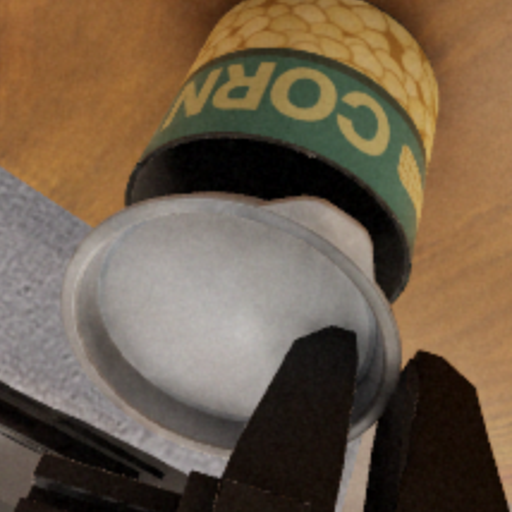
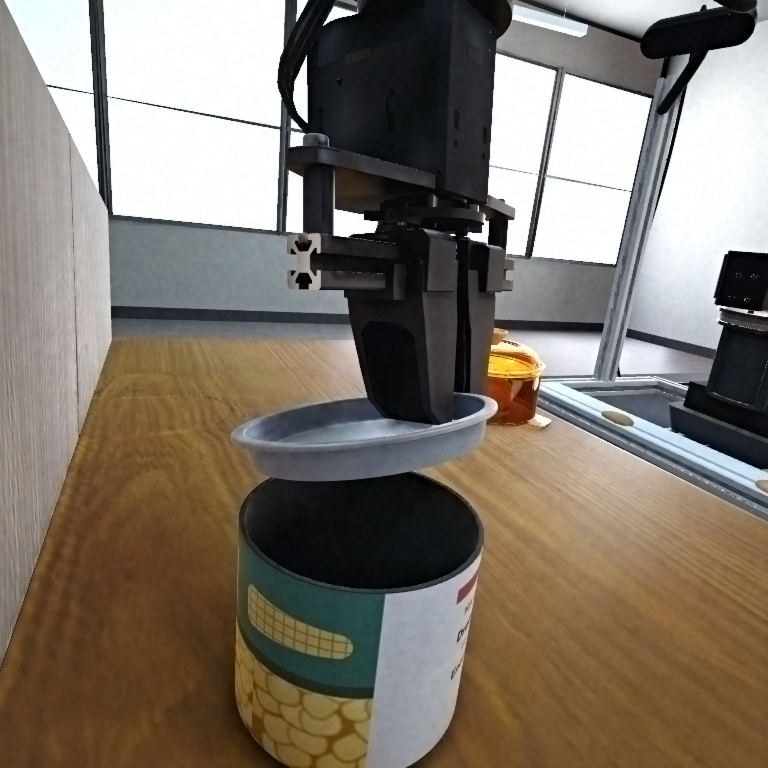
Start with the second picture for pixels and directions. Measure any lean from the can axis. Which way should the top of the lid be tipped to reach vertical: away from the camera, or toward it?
toward
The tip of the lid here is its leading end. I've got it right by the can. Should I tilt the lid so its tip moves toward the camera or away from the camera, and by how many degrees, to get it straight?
Tip away from the camera, 10°
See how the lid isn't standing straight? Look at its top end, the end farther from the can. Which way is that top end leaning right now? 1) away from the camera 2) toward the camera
1
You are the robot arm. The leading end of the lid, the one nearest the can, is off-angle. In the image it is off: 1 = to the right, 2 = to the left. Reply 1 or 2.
1
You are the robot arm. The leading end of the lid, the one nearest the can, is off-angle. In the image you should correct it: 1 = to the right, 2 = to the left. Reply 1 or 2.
2
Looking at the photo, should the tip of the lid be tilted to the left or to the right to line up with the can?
To the left.
